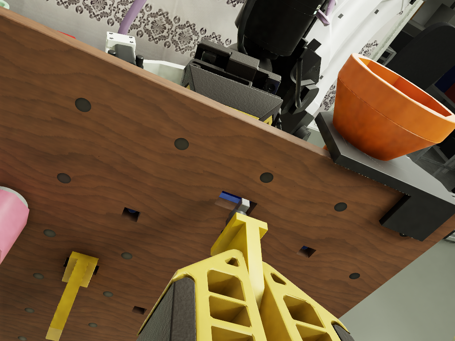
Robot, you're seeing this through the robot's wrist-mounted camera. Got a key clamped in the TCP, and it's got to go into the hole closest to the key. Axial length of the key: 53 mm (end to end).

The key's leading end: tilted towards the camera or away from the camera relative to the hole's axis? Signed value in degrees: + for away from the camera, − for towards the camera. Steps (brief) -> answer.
If it were straight, the key would be seen about 44° from end-on
It's seen about 44° from end-on
Its rear end leans 44 - 44 = 0°
Final answer: 0
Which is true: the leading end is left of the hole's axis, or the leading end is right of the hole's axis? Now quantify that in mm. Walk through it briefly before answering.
Leading end at [237, 210], hole at [235, 203]
Gap along the axis ≈ 7.6 mm
Pushed straight in, it lands at [237, 199]
Its miss has a component of 1.3 px right
Scale that way ≈ 2.15 px/mm
Offset = 1.3 / 2.15 = 0.6 mm
Final answer: 0.6 mm right
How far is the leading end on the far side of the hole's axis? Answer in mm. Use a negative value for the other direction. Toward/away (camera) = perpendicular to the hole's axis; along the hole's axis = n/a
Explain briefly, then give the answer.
Leading end at [237, 210], hole at [235, 203]
Gap along the axis ≈ 7.6 mm
Pushed straight in, it lands at [237, 199]
Its miss has a component of 4.3 px towards the camera
Scale that way ≈ 1.58 px/mm
Offset = 4.3 / 1.58 = 2.7 mm
Final answer: -2.7
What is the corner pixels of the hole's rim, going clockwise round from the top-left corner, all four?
[222, 190], [257, 203], [248, 215], [214, 203]
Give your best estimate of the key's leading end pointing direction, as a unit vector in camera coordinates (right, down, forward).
[0.00, -0.60, 0.80]
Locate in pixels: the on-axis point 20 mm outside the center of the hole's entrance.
[236, 236]
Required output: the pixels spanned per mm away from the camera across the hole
1.6
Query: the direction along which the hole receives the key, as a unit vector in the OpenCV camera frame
[0.01, -0.61, 0.79]
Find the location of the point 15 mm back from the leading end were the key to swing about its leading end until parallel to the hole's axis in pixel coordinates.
[237, 236]
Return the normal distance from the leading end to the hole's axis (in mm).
2.8
